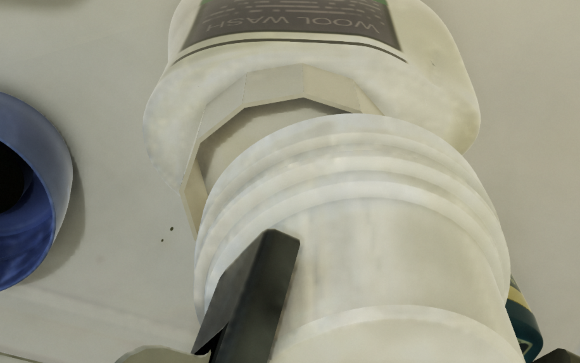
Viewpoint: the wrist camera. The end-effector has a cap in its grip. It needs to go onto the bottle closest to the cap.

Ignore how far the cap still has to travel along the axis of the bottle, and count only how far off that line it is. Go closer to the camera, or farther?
Farther.
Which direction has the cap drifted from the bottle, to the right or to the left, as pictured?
It has drifted to the right.
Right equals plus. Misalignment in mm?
14 mm
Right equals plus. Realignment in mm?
-14 mm
